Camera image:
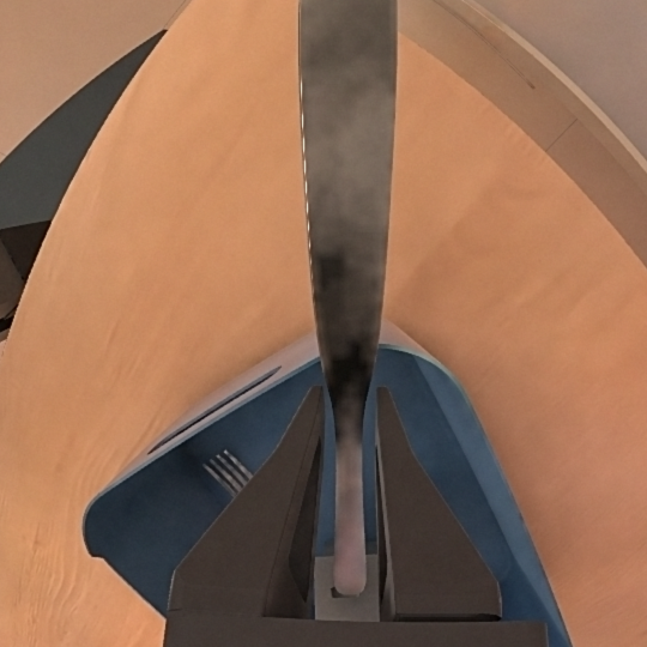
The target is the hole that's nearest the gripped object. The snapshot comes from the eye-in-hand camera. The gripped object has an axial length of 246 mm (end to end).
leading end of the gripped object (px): (350, 592)
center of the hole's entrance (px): (345, 591)
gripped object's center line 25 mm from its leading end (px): (349, 566)
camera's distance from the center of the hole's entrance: 24.7 cm
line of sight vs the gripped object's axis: 26°
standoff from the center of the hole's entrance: 17.3 mm
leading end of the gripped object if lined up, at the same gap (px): (344, 581)
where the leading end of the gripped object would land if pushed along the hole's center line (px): (350, 601)
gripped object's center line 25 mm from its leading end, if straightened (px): (349, 575)

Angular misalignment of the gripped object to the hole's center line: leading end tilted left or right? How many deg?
1° left

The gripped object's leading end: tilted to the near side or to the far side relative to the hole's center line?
near side

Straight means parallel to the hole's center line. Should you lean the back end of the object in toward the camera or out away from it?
toward

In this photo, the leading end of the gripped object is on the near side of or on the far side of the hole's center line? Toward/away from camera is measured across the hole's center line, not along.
near side

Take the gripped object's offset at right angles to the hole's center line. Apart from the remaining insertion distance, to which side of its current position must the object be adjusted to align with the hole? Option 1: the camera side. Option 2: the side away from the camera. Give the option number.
2
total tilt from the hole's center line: 10°
